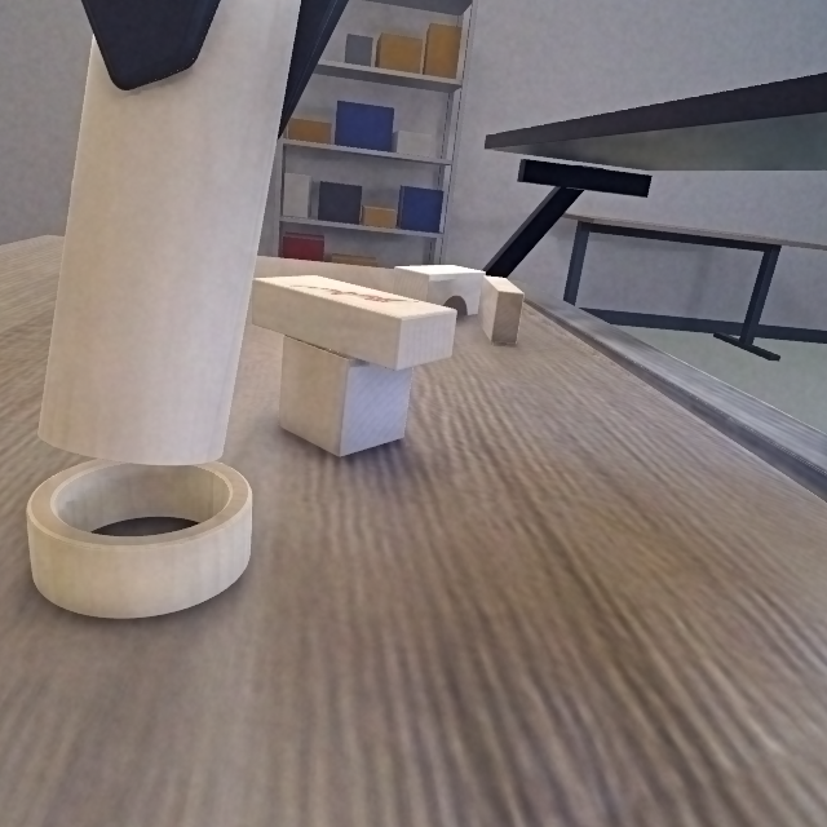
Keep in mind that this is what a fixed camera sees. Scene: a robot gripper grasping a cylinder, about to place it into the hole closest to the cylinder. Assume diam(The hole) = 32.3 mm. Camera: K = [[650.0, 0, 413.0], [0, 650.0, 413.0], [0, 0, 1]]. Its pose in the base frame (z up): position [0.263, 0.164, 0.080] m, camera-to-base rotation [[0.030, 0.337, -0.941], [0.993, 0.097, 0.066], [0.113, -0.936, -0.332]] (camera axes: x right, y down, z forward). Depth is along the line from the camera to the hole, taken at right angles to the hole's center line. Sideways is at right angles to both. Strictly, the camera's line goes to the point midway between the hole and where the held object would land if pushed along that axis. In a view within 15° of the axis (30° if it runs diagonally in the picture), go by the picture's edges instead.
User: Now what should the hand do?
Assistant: Tilt the cylinder's top 9 deg left and 10 deg closer to the camera, pivoting on its lower end. Shift the cylinder 1.7 mm right and 13.1 mm farther from the camera. Then guide it straight in.
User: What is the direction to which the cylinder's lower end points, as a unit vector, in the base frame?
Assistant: [0.22, -0.10, -0.97]
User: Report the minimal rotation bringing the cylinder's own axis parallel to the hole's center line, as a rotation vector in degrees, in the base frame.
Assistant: [6, 13, 0]
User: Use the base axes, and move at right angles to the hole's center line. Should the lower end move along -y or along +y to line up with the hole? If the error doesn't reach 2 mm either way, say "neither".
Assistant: -y
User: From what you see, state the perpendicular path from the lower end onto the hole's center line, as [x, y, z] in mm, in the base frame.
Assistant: [-12.9, -3.0, 0.0]
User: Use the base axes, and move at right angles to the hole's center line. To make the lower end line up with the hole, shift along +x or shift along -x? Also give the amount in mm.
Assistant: 12.9 mm -x
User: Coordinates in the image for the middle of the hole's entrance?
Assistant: (146, 491)
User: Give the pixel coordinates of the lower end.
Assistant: (135, 442)
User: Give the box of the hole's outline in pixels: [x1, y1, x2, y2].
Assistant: [52, 457, 230, 534]
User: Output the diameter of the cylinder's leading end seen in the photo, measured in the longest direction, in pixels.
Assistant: 185
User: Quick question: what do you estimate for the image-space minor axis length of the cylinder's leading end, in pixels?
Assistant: 38
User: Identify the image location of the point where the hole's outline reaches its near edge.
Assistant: (148, 534)
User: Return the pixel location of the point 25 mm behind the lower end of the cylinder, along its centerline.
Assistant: (156, 301)
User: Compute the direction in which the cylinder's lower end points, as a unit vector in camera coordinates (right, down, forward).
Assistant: [-0.20, 0.97, 0.11]
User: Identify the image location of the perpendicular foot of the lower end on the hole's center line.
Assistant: (144, 415)
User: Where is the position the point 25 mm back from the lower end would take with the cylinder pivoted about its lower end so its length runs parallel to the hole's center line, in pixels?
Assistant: (130, 301)
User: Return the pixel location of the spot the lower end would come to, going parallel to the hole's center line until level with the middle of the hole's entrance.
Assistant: (137, 524)
